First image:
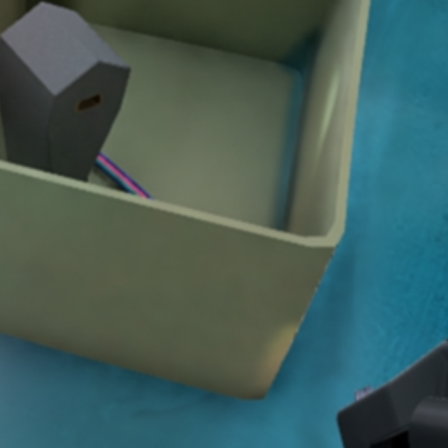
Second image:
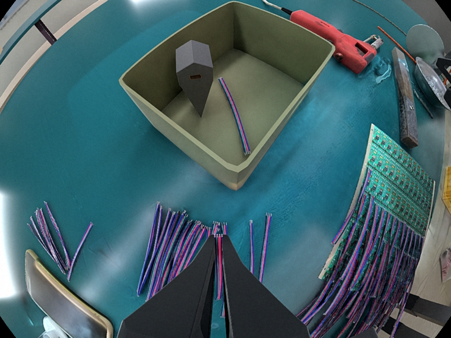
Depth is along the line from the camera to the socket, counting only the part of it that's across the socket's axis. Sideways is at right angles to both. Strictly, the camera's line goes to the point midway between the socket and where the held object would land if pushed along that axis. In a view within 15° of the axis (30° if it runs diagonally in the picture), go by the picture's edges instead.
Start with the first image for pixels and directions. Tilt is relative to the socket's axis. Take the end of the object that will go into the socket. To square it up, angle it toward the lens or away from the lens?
Away from the lens
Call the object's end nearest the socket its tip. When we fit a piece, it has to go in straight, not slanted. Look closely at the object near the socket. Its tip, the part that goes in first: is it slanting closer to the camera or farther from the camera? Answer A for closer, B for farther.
A
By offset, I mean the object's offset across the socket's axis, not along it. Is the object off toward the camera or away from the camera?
toward the camera
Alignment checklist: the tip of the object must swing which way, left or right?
left
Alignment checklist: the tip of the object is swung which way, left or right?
right
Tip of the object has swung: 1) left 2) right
2
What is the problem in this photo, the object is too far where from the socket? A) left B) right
B
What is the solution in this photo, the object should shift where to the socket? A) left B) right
A
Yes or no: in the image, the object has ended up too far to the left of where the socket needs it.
No
